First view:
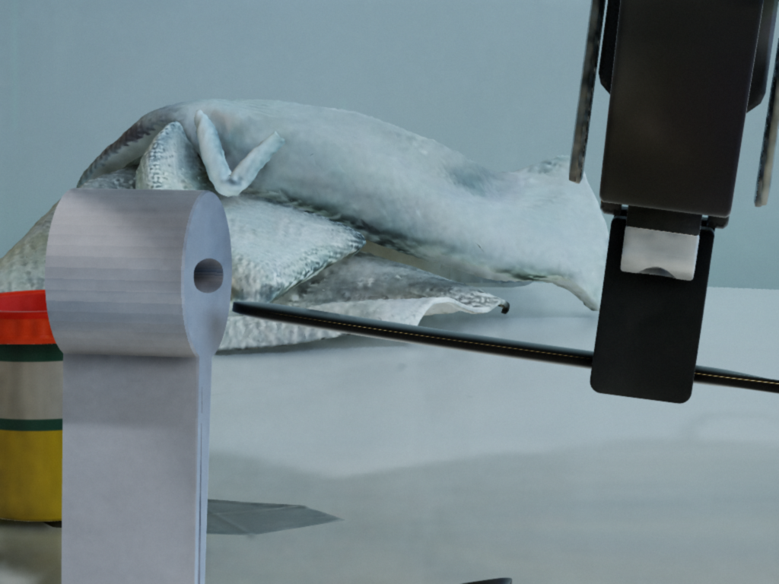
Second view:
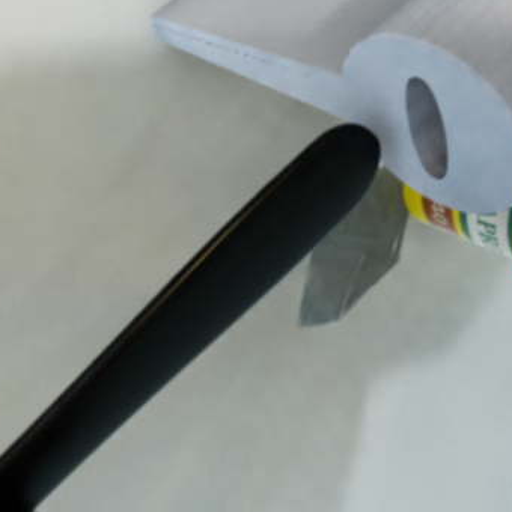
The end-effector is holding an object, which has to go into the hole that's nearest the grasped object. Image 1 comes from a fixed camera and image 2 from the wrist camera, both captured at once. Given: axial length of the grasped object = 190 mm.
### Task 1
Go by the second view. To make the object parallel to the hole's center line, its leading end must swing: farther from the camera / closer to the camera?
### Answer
farther

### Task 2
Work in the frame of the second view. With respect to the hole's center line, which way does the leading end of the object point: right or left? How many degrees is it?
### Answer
1 degree right

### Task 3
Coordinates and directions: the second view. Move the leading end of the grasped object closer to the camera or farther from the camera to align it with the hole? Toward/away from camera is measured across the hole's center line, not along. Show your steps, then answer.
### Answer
The second view: leading end at [375, 139], hole at [427, 131]
The first view: leading end at [233, 306], hole at [208, 275]
Let g be the gap along the axis, d the offset away from the second view's camera, and s the offset to the right in the second view
s ≈ -5.3 mm
In the second view it looks 7.0 mm out along the axis: 0.83 g + 0.55 d + 0.01 s = 7.0
In the first view it looks 6.6 mm across the axis (down is positive): 0.61 d - 0.79 s = 6.6
Solving: g = 5.9 mm, d = 4.0 mm
Final answer: closer

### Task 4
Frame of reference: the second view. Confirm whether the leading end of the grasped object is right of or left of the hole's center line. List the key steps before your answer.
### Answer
Leading end at [375, 139], hole at [427, 131]
Gap along the axis ≈ 5.8 mm
Pushed straight in, it lands at [395, 118]
Its miss has a component of 31.2 px left
Scale that way ≈ 5.86 px/mm
Offset = 31.2 / 5.86 = 5.3 mm
Final answer: left
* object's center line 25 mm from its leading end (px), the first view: [344, 322]
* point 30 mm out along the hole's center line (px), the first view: [340, 278]
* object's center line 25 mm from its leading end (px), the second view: [270, 239]
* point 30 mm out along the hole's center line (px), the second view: [311, 252]
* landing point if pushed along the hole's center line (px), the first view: [207, 305]
